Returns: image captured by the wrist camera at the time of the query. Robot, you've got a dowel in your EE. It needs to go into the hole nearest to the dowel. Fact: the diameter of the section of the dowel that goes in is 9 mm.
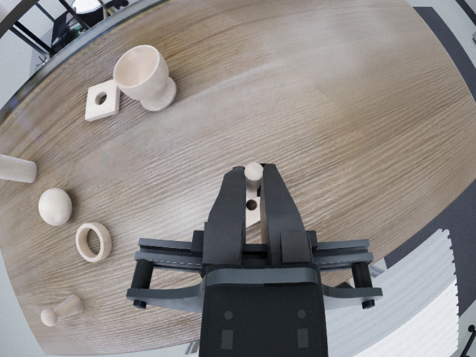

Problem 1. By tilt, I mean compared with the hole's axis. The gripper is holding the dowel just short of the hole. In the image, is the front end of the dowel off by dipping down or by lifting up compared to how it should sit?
down
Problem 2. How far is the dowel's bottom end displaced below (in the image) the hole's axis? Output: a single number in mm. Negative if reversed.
-8.6
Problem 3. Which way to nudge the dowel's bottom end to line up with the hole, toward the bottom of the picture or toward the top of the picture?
Down
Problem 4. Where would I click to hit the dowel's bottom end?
(252, 192)
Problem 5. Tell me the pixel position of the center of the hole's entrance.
(251, 205)
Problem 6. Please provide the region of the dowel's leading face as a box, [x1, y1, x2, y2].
[245, 186, 258, 199]
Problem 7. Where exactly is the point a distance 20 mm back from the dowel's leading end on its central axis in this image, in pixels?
(252, 185)
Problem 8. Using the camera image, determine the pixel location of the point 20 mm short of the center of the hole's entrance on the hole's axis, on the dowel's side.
(251, 205)
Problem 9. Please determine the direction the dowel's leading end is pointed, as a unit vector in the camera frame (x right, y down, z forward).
[0.05, 0.27, 0.96]
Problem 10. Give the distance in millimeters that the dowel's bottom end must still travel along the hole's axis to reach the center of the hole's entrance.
Can't tell exactly when looking along the axis: about 30 to 49 mm. A look from the side would settle it.
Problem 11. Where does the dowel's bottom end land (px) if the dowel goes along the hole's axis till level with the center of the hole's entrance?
(251, 194)
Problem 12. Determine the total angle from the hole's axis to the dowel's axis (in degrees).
9°
